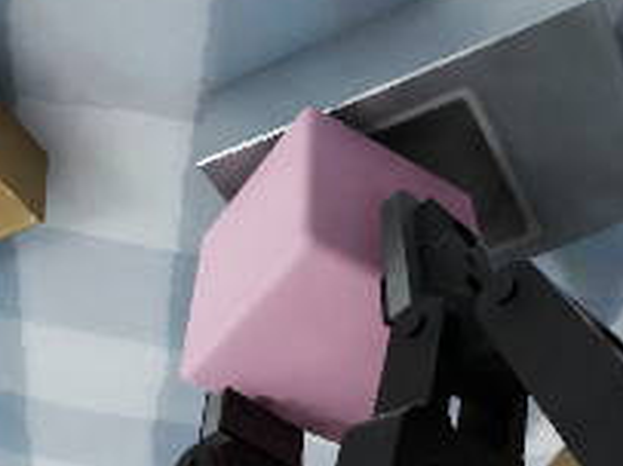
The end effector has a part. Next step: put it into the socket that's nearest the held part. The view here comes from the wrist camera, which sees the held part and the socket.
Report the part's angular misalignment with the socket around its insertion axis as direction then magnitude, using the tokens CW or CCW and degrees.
CCW 28
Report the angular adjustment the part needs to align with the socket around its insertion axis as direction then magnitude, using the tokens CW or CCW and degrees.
CW 28
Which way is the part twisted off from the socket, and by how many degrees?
Counterclockwise, 28°
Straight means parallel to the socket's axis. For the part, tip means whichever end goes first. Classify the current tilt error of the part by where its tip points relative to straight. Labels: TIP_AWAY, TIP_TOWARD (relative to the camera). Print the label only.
TIP_AWAY
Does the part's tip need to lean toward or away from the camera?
It needs to lean toward the camera.
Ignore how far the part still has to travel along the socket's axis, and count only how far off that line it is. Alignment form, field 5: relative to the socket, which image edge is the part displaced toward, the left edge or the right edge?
Left edge
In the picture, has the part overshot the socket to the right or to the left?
It has overshot to the left.
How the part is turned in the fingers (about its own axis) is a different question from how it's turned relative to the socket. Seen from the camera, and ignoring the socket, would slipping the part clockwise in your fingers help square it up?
Yes
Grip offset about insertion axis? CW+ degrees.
-10°
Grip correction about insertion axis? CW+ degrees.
+10°
